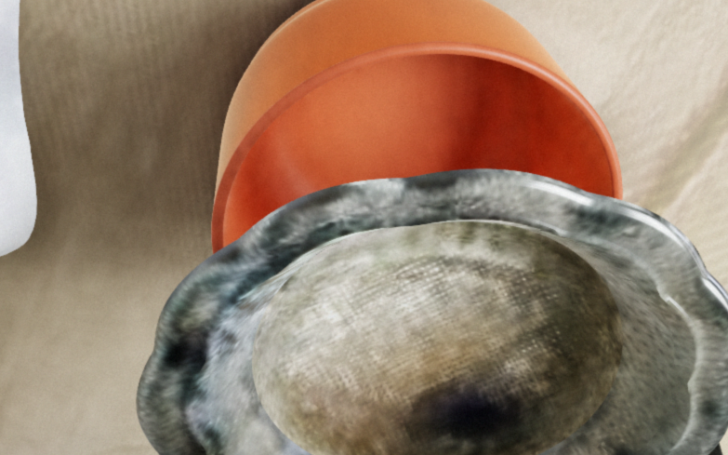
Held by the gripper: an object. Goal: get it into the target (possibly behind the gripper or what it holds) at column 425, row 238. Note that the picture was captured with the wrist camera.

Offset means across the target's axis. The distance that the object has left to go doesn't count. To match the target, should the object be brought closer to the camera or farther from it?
Closer
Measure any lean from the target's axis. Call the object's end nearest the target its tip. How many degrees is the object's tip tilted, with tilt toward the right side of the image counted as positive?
6.5°
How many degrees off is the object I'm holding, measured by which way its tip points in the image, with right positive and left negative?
6.5°
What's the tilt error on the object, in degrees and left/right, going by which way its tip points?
6.5° right
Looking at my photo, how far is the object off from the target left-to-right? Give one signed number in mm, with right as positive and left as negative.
-2 mm
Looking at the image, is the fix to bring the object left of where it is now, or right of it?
The fix is to bring it right.
